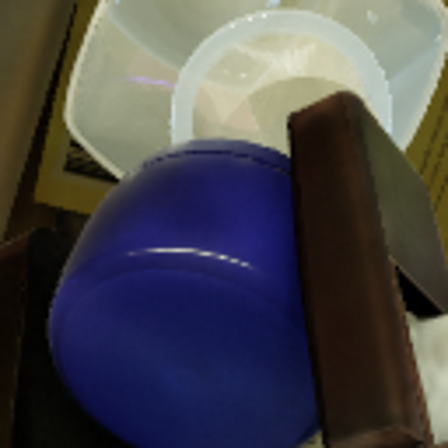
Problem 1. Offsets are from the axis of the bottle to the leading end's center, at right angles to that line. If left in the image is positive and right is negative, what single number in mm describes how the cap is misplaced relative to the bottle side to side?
+11.3 mm

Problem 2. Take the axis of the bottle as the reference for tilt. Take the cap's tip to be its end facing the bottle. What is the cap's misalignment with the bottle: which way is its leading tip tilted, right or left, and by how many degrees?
Right, 17 degrees

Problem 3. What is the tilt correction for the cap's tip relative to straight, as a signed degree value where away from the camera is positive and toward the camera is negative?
+4°

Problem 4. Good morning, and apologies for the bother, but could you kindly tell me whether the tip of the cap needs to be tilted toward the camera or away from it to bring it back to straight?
Away

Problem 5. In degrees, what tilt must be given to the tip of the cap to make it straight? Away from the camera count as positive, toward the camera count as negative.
+4°

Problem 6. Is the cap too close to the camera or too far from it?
Too far
